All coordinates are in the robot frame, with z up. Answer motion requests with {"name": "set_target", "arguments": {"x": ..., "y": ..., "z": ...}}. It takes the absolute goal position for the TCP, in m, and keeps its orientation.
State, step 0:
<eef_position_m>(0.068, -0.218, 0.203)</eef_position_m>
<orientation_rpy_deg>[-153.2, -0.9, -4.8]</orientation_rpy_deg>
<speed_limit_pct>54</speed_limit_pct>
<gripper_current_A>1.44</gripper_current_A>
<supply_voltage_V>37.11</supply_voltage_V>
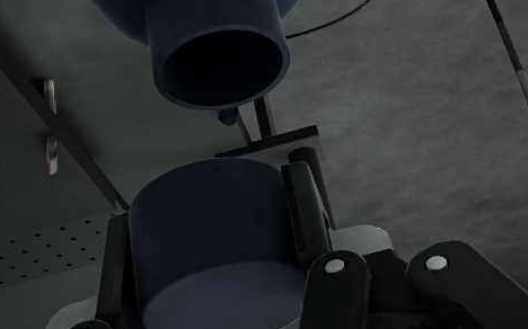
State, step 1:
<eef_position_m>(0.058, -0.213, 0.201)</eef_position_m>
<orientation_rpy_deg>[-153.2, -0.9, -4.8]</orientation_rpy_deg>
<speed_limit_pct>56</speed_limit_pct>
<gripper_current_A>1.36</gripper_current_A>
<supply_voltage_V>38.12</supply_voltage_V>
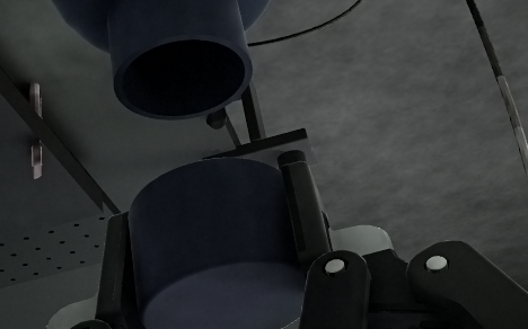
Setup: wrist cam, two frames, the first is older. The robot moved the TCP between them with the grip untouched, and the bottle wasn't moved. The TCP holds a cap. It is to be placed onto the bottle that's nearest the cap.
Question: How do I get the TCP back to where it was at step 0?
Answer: {"name": "set_target", "arguments": {"x": 0.068, "y": -0.218, "z": 0.203}}
